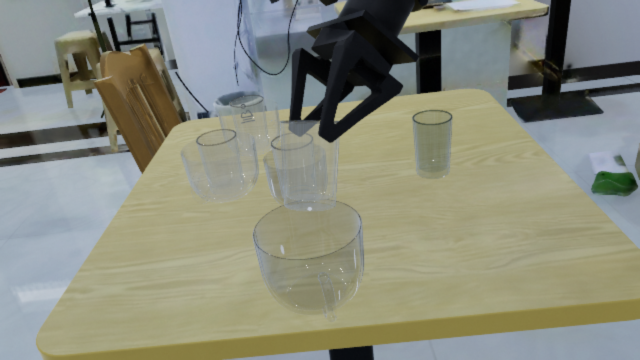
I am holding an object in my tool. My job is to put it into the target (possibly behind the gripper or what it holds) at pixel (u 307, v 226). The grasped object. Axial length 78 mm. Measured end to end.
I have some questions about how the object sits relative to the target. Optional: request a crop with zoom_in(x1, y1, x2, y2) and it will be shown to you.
zoom_in(230, 80, 460, 310)
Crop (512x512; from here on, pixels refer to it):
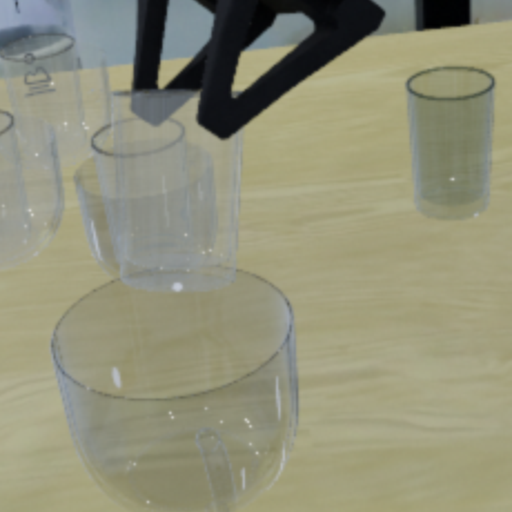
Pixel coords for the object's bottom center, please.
(178, 282)
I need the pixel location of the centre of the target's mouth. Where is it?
(171, 326)
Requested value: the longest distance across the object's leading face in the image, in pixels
113 px
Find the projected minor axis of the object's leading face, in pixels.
21 px
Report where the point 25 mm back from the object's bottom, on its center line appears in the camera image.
(178, 221)
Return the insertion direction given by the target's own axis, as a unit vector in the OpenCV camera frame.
[0.11, 0.88, 0.46]
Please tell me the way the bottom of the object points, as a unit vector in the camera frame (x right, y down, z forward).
[0.00, 0.99, 0.13]
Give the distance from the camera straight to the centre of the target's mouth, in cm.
47.4 cm
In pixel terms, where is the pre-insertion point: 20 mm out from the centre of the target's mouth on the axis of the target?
(165, 285)
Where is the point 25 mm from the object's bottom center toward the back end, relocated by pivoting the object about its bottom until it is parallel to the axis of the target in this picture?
(170, 228)
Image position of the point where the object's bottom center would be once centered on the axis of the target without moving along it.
(165, 287)
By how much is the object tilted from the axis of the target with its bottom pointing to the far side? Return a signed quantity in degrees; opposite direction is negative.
-20
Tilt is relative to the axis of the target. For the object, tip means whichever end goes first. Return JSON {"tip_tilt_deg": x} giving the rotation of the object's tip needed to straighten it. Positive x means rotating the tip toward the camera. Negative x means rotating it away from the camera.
{"tip_tilt_deg": -20}
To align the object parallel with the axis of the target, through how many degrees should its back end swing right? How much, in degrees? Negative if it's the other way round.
-8
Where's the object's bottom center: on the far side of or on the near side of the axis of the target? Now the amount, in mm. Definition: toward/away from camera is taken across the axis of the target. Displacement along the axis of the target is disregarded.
far side, 2.8 mm
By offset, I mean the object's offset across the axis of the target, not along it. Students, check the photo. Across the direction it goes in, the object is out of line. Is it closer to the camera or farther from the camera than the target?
Farther
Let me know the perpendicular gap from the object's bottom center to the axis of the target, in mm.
6.0 mm
